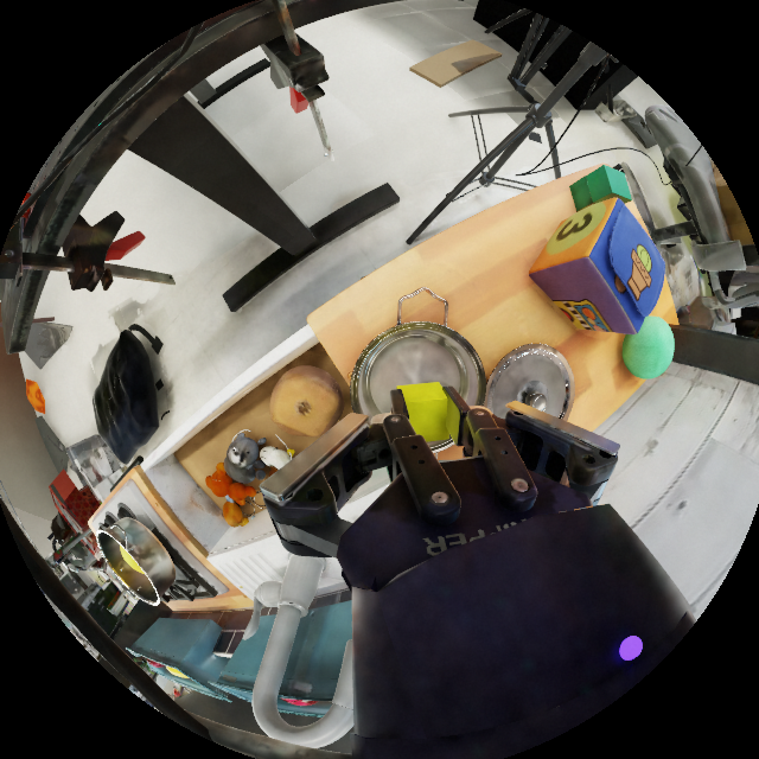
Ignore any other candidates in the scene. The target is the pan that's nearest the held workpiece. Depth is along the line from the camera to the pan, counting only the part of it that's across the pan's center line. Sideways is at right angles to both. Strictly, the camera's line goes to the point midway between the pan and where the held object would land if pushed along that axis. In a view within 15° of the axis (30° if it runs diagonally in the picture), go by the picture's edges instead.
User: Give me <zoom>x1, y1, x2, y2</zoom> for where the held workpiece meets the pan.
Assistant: <zoom>290, 300, 510, 520</zoom>
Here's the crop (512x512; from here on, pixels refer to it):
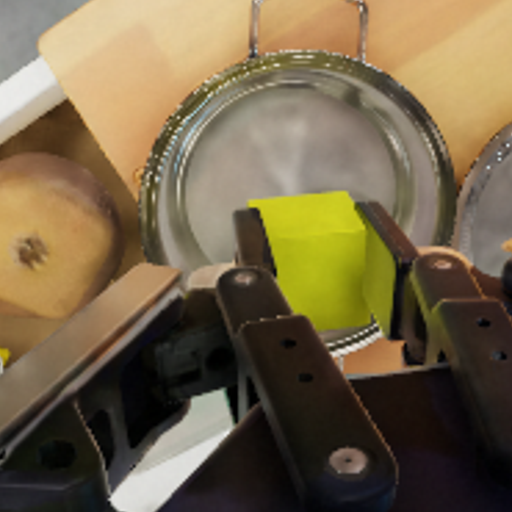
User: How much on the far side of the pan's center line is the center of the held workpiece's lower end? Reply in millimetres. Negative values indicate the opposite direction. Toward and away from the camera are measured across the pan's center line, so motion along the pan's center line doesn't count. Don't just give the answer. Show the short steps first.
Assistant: Leading end at (299, 240), pan at (302, 215)
Gap along the axis ≈ 10.0 mm
Pushed straight in, it lands at (295, 231)
Its miss has a component of 11.0 px further from the camera
Scale that way ≈ 3.13 px/mm
Offset = 11.0 / 3.13 = 3.5 mm
Answer: +3.5
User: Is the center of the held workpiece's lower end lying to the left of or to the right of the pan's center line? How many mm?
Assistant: Left, 4.2 mm
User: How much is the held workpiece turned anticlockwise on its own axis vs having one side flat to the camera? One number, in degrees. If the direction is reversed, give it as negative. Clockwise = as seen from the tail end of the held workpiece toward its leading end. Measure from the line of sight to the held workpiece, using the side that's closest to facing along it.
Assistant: -17
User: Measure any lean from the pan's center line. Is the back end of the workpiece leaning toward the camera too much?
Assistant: No
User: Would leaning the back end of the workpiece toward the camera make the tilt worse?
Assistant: No
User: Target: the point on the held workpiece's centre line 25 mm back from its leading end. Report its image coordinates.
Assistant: (315, 282)
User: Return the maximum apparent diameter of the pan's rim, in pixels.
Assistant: 311 px
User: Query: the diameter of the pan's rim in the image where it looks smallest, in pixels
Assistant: 298 px
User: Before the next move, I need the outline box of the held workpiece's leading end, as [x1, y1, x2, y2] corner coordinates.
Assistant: [246, 189, 347, 288]
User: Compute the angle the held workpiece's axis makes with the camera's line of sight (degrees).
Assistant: 28°
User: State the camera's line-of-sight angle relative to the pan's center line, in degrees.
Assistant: 16°
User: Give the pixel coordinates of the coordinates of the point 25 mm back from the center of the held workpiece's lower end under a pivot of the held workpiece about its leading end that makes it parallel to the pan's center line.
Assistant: (311, 267)
